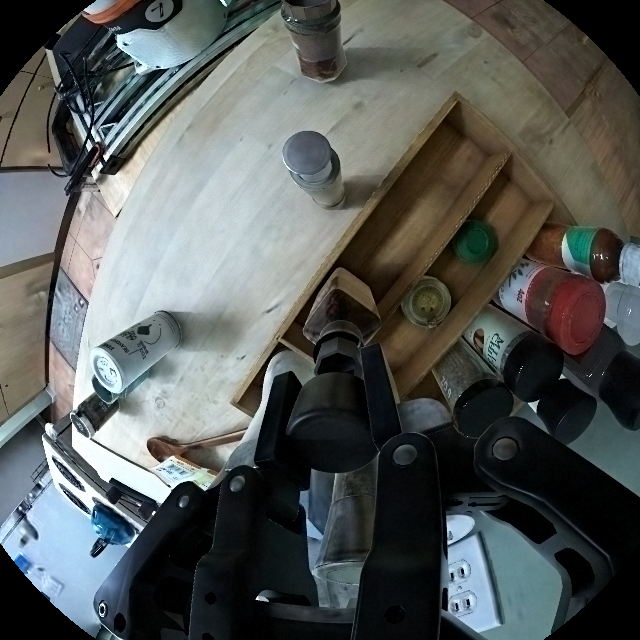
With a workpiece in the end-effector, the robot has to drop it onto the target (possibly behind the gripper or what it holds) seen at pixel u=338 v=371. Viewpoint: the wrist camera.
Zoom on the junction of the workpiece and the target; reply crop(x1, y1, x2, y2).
crop(240, 290, 410, 460)
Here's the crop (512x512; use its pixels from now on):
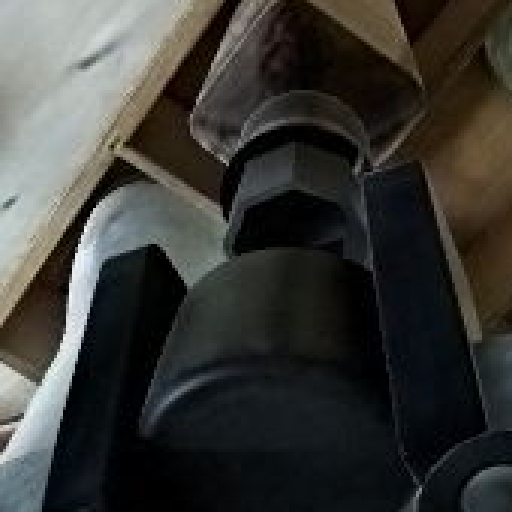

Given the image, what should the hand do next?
Shift the workpiece 5.9 mm away from the viewer. Then slide it straight on.
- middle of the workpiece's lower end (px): (292,349)
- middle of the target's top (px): (296,246)
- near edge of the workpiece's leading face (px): (300,246)
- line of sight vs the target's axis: 30.8°
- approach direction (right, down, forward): [0.10, -0.34, 0.94]
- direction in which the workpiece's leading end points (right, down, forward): [0.11, -0.35, 0.93]
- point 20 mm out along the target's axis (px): (290,326)
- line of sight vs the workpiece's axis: 39.1°
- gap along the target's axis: 32.2 mm
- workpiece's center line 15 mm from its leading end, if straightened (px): (285,444)
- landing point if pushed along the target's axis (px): (302,211)
